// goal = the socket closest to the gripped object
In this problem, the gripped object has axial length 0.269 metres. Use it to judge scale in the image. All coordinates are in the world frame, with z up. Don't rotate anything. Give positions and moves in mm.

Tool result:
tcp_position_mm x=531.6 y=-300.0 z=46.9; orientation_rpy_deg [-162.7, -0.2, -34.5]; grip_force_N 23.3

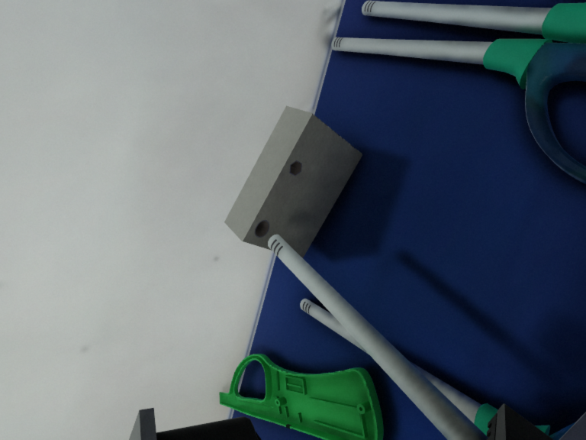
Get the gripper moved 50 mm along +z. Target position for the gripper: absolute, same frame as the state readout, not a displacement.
x=531.6 y=-300.0 z=96.9
